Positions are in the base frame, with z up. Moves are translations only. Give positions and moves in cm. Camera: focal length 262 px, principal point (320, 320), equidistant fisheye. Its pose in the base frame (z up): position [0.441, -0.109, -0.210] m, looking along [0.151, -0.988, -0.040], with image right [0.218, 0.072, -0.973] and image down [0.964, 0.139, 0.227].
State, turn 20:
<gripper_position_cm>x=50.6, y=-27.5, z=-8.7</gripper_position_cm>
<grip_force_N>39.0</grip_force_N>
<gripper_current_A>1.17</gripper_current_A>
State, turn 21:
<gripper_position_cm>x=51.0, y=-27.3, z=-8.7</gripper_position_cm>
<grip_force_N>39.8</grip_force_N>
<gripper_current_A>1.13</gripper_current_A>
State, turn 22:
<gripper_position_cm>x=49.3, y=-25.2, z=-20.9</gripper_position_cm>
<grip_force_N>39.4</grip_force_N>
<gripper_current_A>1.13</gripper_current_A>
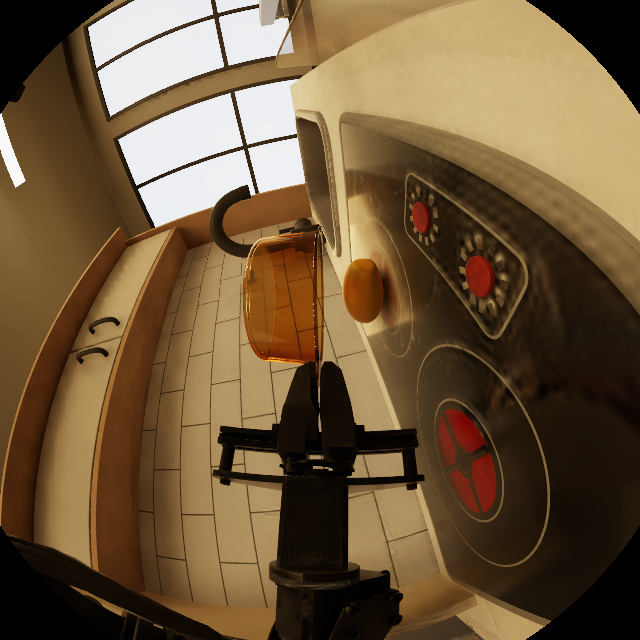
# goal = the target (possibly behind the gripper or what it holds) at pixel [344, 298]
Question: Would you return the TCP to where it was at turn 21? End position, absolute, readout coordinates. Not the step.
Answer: x=51.0, y=-27.3, z=-8.7
